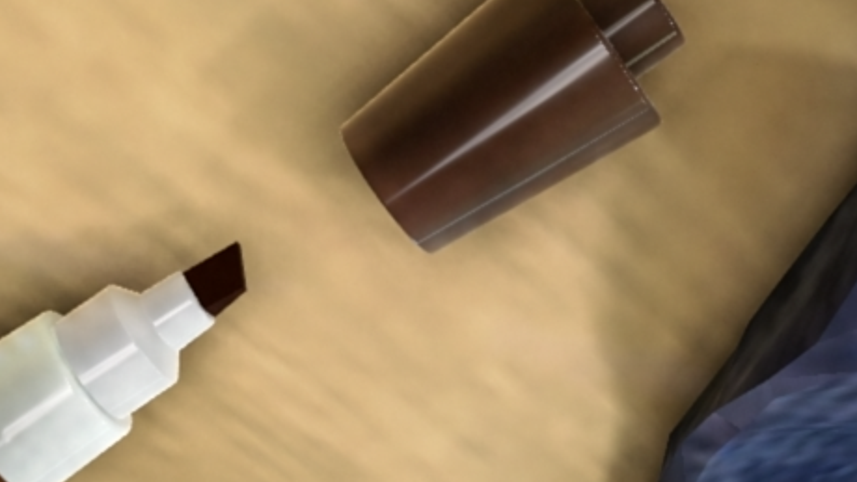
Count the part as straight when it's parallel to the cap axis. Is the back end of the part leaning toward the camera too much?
Yes

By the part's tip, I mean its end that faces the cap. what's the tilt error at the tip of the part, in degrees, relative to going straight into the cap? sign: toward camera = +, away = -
-6°

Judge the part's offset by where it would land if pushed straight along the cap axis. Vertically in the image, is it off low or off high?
High
